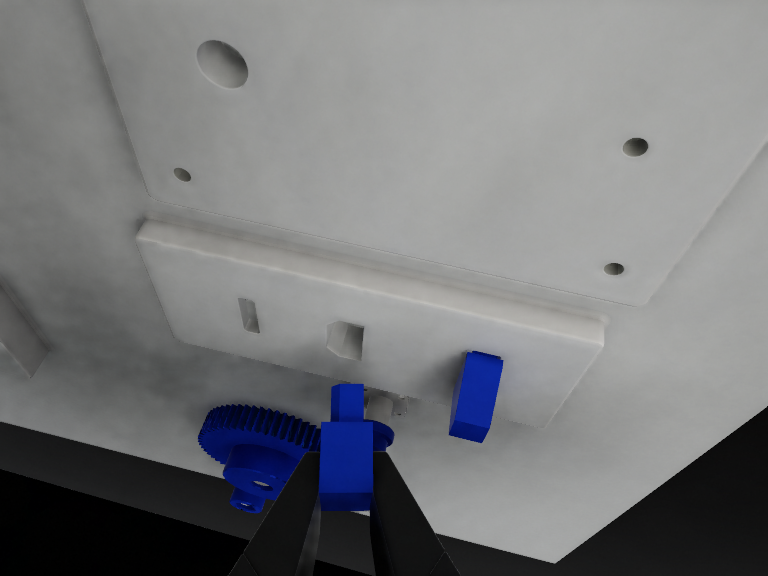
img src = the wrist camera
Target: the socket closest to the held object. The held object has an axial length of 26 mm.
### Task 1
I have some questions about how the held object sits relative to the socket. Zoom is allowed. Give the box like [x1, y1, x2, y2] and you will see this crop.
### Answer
[220, 316, 480, 576]
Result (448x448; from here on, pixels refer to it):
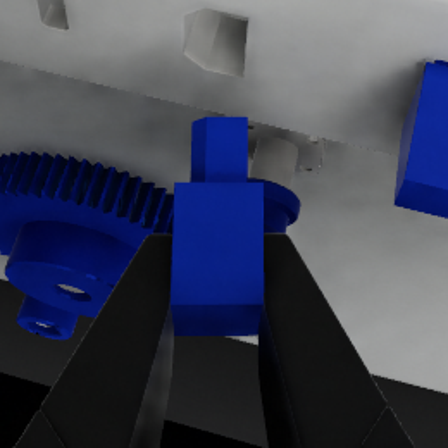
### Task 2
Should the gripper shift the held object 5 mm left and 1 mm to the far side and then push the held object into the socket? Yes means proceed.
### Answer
No. Swing the held object's tail end 15° left and 4° to the near side, pivoting on its leading end. Then make that move, and push it straight in.
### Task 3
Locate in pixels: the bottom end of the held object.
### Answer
(219, 137)
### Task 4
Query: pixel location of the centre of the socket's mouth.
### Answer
(214, 42)
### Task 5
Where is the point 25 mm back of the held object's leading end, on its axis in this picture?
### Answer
(216, 311)
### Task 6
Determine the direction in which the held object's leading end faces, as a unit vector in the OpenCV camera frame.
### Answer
[-0.02, -0.86, 0.51]
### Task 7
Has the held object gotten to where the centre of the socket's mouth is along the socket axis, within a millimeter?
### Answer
No
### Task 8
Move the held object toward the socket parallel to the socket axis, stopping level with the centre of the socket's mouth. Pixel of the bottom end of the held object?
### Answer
(245, 47)
